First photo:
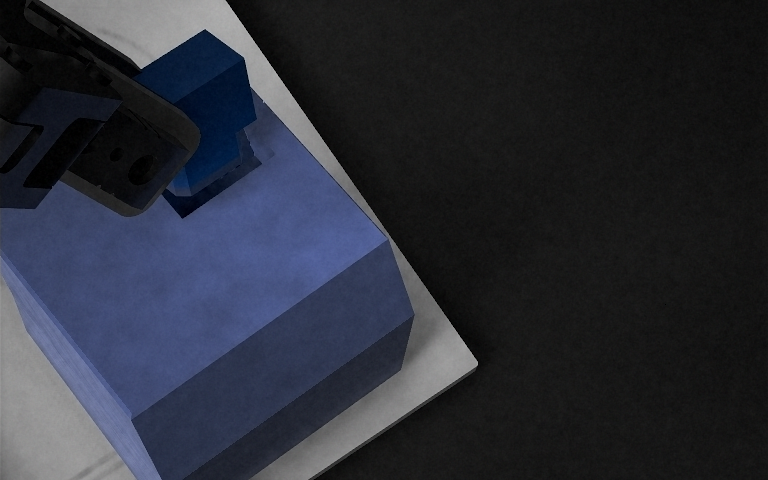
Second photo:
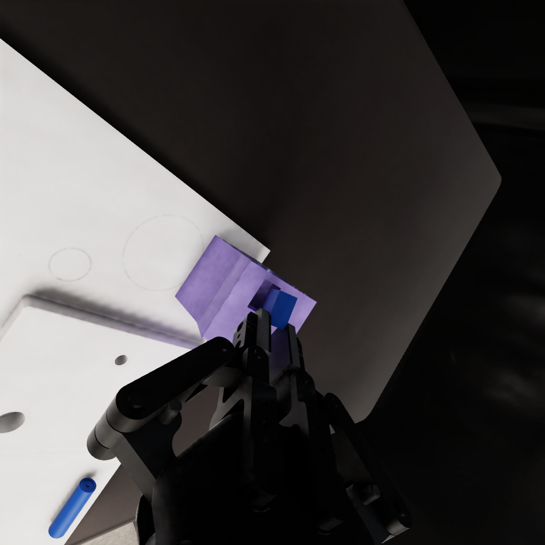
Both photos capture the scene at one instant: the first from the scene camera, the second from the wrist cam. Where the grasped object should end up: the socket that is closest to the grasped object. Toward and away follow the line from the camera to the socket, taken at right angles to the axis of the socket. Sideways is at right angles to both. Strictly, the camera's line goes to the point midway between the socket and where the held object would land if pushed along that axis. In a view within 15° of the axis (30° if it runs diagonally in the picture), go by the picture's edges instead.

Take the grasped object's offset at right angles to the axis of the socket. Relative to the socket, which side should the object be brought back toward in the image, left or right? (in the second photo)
Left
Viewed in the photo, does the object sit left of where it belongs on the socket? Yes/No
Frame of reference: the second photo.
No
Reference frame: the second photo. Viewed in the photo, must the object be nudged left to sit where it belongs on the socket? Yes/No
Yes
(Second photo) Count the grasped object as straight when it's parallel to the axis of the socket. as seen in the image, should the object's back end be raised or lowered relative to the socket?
it should be lowered.
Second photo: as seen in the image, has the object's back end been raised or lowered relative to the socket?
it's been raised.
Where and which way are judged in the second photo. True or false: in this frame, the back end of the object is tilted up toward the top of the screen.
True
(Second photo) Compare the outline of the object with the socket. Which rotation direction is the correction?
Clockwise
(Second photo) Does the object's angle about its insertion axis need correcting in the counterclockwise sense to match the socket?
No.
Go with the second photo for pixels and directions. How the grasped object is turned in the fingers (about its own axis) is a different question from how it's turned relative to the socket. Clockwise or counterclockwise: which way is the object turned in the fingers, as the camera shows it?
counterclockwise
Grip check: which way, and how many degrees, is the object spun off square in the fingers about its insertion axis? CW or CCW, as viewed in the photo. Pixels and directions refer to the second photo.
CCW 7°
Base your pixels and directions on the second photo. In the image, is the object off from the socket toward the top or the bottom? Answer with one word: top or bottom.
bottom
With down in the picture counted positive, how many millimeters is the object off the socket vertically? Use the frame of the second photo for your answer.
4.2 mm
